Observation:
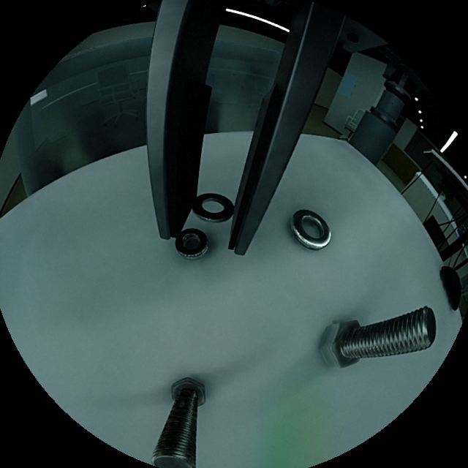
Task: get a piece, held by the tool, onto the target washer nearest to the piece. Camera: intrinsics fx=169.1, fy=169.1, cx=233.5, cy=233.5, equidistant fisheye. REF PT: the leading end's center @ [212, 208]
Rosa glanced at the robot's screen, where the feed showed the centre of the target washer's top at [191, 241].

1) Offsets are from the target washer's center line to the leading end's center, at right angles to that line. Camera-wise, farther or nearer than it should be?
Farther
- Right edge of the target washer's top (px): [208, 241]
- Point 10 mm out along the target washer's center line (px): [190, 232]
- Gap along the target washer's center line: 27.7 mm
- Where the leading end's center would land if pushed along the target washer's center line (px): [209, 239]
